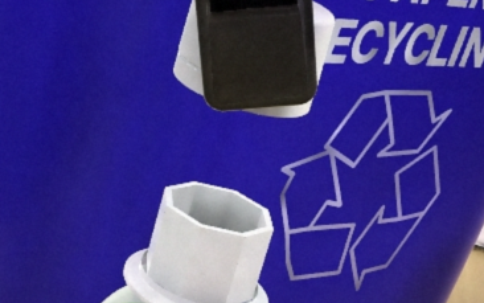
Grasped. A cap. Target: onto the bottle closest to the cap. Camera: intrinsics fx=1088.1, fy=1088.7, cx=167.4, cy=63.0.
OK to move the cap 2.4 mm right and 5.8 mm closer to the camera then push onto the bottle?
Yes. It's already straight, so go ahead.
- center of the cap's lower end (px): [240, 89]
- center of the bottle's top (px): [218, 207]
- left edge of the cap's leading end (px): [173, 69]
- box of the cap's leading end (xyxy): [173, 63, 309, 118]
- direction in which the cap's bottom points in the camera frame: [-0.25, 0.93, 0.27]
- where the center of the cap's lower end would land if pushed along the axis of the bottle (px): [211, 194]
